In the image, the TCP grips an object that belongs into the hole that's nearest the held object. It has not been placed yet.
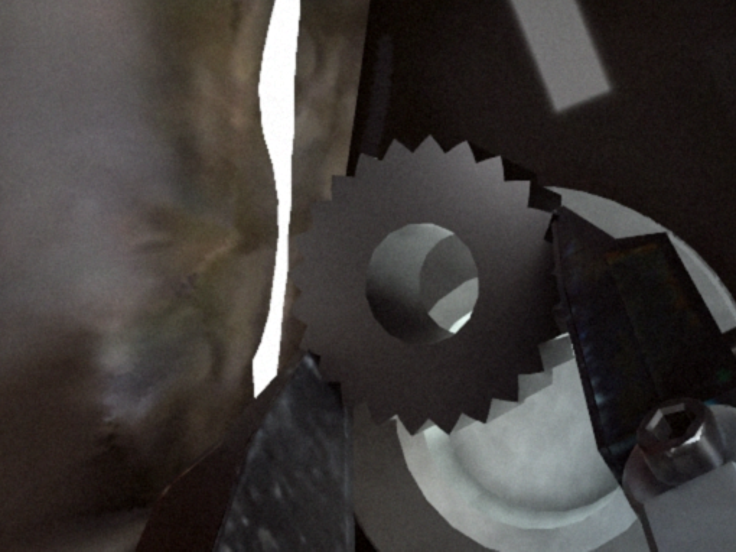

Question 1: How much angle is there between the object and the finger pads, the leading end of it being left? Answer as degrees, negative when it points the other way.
-3.3
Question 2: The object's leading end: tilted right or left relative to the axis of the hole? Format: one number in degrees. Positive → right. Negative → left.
-0.5
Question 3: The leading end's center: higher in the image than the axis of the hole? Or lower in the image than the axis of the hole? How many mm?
24.5 mm higher
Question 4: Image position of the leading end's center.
x=467, y=283
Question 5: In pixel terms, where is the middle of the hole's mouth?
x=528, y=410
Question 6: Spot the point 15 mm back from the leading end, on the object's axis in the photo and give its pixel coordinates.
x=434, y=283
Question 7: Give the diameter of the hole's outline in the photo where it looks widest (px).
238
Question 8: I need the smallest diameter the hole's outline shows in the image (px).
221
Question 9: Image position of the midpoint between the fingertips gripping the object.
x=447, y=285
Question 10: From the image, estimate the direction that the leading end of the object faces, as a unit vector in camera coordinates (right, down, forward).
[0.31, 0.08, 0.95]
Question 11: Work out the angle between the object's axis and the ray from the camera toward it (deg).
17.3
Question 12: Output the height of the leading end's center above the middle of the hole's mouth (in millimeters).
35.3
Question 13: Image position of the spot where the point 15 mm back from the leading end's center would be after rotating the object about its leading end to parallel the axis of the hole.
x=433, y=285
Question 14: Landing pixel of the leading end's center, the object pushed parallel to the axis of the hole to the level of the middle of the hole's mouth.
x=524, y=280
